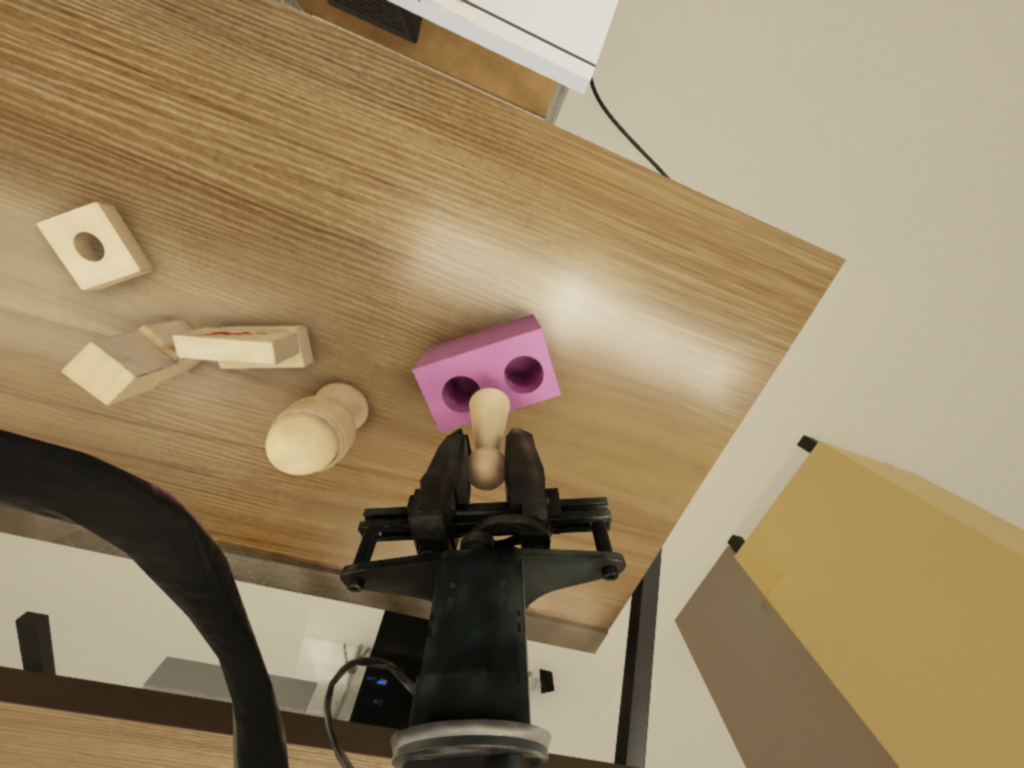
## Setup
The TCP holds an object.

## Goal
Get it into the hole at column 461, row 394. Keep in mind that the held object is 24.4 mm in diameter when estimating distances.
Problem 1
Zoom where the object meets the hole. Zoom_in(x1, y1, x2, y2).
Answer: zoom_in(380, 320, 560, 500)
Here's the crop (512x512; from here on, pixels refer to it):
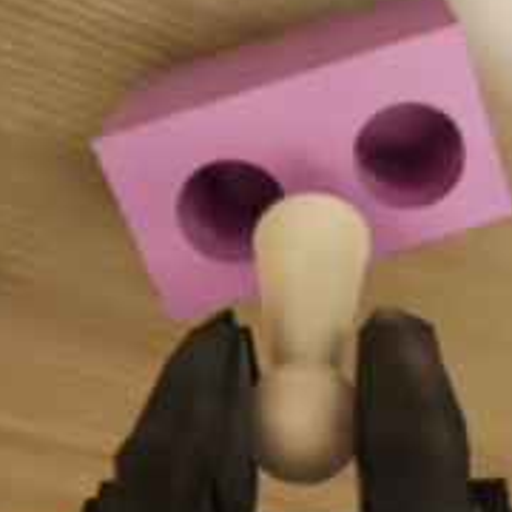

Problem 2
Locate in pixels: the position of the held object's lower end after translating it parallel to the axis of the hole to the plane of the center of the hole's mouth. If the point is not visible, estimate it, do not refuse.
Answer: (314, 210)

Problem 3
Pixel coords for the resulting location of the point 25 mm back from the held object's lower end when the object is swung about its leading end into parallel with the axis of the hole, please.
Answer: (308, 294)

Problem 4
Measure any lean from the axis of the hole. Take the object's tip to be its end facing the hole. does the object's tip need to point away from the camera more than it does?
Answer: yes

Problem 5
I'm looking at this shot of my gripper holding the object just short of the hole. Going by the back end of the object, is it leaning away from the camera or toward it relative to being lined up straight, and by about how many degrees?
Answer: Away from the camera, 14°

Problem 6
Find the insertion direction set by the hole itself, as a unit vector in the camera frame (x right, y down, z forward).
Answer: [-0.03, -0.34, 0.94]

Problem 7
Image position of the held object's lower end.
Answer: (312, 240)

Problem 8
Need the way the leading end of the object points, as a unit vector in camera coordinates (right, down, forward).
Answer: [-0.03, -0.56, 0.83]

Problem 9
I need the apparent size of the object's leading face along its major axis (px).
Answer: 116

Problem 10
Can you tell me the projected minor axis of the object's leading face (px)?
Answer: 92

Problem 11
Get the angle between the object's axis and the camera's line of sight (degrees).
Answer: 37

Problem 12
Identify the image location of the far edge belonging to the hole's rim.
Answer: (224, 262)

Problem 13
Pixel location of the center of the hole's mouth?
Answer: (232, 212)

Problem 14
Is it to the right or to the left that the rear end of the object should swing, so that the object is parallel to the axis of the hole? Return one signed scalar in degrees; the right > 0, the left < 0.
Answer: -2

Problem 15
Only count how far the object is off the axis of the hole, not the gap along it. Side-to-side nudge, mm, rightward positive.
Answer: -18 mm

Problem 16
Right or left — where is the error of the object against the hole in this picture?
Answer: Right

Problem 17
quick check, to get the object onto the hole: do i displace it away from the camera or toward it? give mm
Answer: away from the camera, 4 mm

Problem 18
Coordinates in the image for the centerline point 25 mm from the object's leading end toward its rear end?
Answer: (308, 320)

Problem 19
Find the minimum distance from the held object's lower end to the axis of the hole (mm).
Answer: 18
